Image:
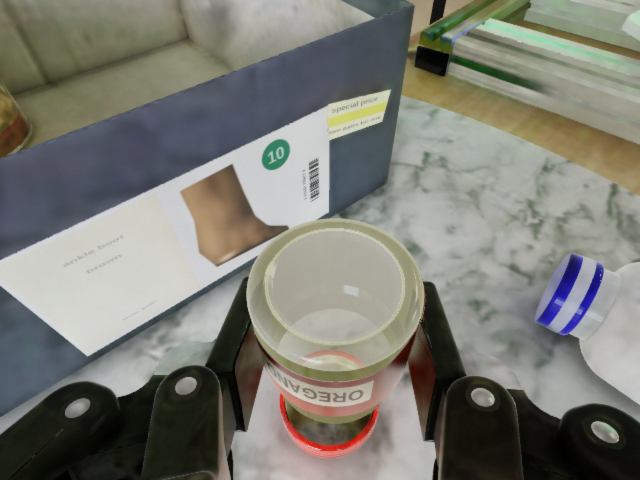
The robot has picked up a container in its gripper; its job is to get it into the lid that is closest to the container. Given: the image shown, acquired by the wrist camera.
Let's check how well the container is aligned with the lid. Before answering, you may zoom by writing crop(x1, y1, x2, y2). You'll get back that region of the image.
crop(150, 200, 430, 480)
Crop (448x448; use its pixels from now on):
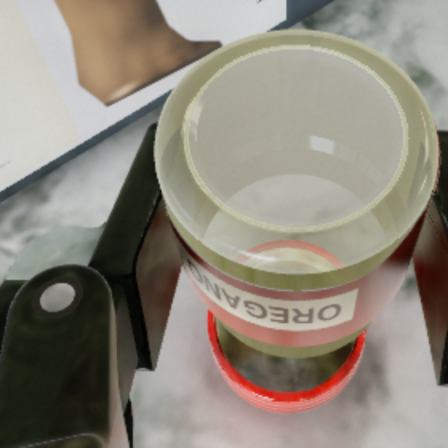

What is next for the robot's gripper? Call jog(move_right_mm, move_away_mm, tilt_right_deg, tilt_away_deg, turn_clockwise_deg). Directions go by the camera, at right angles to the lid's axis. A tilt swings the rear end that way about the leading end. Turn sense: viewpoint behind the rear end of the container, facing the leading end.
jog(-2.0, 4.7, 0, 0, 0)

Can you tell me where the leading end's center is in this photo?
[294, 257]

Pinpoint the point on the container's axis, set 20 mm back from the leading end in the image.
[294, 213]

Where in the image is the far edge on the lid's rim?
[286, 243]

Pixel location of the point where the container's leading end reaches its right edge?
[390, 257]

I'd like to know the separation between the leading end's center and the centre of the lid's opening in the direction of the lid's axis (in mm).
48.4

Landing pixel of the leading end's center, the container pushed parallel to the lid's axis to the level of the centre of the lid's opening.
[294, 331]

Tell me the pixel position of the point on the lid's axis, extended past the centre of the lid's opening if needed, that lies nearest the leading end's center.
[285, 236]
